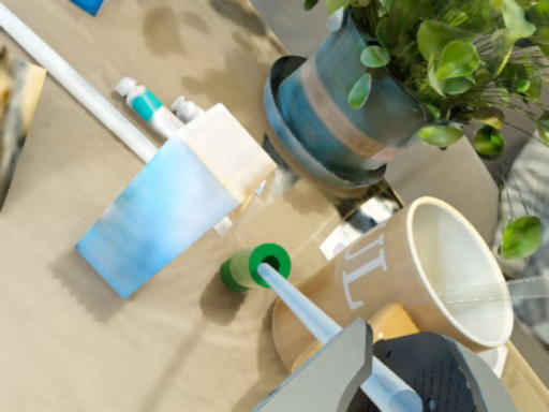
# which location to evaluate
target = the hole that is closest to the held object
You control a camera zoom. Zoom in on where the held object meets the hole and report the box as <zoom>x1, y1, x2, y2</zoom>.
<zoom>210, 210, 320, 320</zoom>
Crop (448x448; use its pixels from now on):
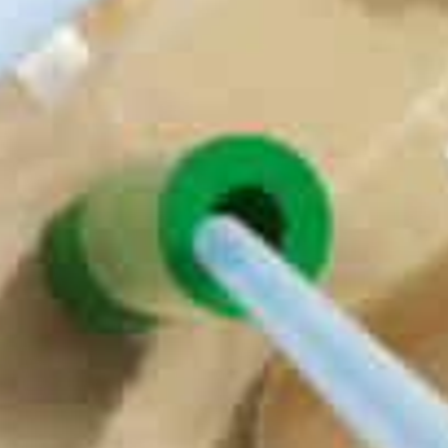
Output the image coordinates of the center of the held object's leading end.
(220, 243)
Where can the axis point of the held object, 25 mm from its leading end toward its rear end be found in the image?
(249, 272)
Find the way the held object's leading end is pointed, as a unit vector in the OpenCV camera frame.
[-0.17, -0.02, 0.98]
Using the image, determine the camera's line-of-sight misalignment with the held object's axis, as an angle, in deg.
12
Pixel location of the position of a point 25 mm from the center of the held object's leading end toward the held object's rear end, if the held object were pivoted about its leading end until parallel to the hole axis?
(280, 239)
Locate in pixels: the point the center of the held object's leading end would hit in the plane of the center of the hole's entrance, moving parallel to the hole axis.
(209, 243)
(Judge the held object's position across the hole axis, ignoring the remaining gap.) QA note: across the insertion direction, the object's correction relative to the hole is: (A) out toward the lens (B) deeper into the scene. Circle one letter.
B
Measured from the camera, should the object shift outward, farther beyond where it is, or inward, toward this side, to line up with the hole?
Outward
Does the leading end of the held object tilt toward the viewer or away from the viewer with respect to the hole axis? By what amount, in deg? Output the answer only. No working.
10° away
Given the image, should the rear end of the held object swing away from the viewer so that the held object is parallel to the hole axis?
Yes
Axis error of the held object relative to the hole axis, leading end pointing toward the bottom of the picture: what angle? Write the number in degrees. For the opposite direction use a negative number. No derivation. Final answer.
-9
